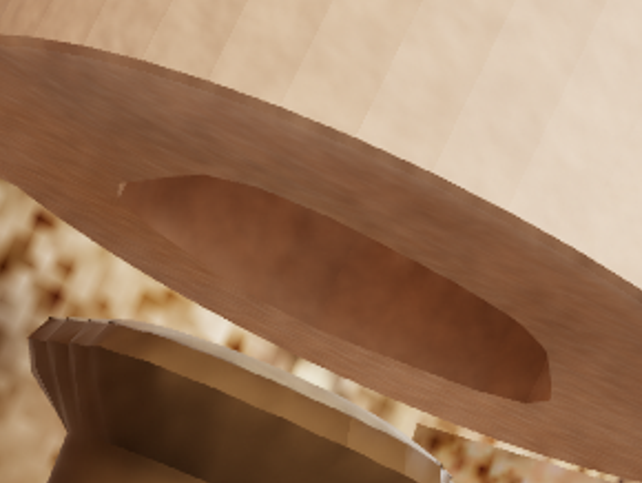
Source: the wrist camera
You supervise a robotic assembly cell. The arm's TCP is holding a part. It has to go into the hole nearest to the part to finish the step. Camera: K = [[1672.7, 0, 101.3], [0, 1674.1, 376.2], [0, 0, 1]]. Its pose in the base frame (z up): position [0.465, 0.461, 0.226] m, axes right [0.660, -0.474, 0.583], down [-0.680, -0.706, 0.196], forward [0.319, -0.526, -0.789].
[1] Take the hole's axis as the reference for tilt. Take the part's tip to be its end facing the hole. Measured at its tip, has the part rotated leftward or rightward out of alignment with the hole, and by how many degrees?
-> Leftward, 2.9°
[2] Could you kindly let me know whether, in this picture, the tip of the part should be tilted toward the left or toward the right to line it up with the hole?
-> The tip should be tilted toward the right.
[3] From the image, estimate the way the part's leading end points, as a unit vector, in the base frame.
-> [0.91, 0.40, -0.02]
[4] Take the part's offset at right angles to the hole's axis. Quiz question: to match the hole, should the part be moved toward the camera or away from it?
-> Away from it
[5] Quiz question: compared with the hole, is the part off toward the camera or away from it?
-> Toward it
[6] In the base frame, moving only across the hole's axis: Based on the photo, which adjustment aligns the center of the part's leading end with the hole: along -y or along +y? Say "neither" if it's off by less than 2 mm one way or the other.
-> -y
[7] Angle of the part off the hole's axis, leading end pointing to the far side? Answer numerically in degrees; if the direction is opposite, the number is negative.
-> -0.9
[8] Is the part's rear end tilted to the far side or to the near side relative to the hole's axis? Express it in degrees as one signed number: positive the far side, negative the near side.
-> 0.9
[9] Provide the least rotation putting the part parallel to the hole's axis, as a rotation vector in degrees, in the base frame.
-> [0, -1, -3]
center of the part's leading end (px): [270, 375]
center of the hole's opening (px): [338, 289]
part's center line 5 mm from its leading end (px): [252, 416]
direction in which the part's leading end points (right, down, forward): [0.40, -0.91, 0.10]
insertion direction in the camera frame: [0.45, -0.89, 0.11]
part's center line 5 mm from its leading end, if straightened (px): [250, 415]
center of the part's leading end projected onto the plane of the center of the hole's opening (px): [323, 267]
